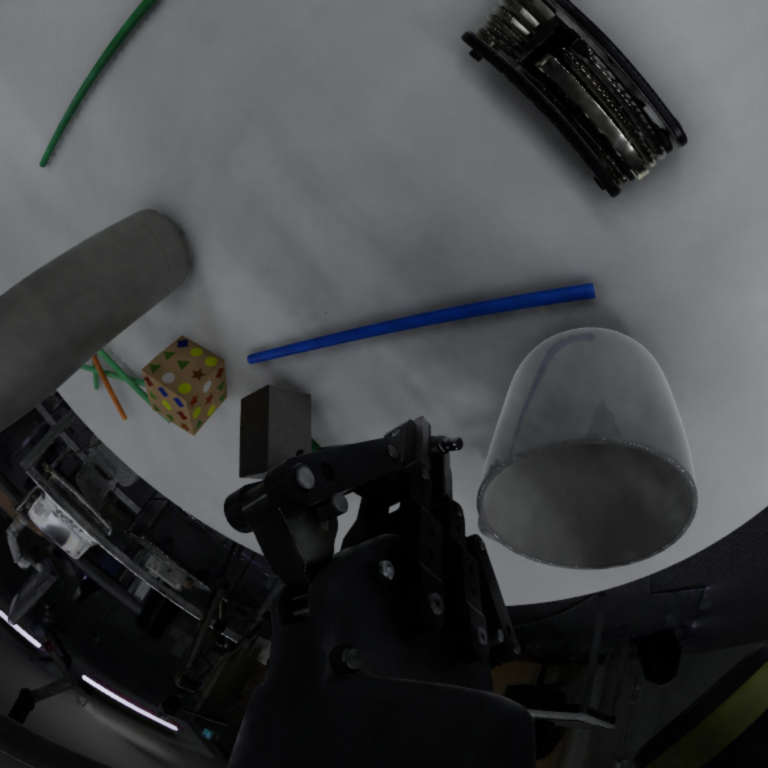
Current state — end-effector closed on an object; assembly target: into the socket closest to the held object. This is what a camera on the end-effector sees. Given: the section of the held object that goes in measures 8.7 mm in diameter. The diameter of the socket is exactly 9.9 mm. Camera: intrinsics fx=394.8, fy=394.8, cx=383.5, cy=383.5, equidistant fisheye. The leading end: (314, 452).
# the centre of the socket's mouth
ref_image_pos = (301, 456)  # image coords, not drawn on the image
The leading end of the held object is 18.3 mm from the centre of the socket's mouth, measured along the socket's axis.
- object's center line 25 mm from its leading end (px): (331, 452)
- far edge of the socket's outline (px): (306, 454)
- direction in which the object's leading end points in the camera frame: [-0.59, 0.17, 0.79]
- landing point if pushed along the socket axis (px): (299, 456)
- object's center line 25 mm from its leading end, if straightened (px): (337, 447)

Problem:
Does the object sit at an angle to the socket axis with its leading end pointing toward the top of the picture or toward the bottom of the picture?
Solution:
up

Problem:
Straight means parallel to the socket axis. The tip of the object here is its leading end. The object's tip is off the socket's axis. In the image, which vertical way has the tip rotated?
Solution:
Up

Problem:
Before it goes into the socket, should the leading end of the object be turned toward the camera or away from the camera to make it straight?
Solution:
toward

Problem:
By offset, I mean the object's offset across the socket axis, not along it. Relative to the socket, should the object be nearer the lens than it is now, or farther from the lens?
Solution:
Farther
